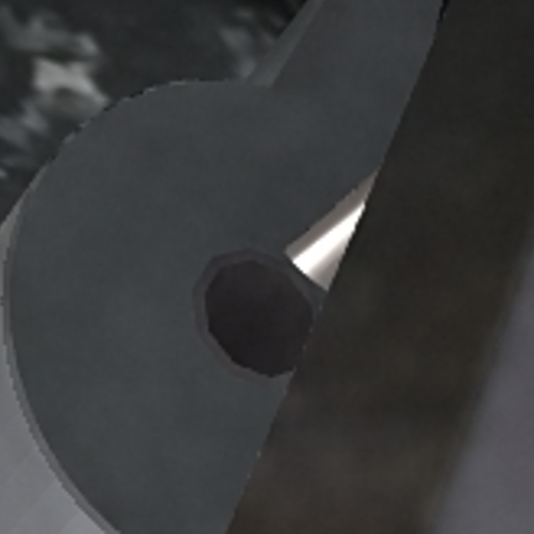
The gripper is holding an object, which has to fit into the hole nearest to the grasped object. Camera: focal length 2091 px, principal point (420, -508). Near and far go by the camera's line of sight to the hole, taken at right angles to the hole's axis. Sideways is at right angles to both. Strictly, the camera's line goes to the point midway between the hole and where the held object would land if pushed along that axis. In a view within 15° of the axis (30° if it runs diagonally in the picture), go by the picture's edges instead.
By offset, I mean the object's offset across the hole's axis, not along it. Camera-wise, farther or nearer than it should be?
Nearer
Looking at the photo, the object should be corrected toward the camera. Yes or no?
No
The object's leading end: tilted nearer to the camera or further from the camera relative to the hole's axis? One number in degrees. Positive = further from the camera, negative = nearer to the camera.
-12.4
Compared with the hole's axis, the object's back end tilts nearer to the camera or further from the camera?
further
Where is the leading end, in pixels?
(315, 274)
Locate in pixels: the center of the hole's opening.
(260, 317)
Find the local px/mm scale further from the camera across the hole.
10.5
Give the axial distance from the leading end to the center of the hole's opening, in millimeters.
22
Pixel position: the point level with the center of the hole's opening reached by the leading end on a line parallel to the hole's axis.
(201, 396)
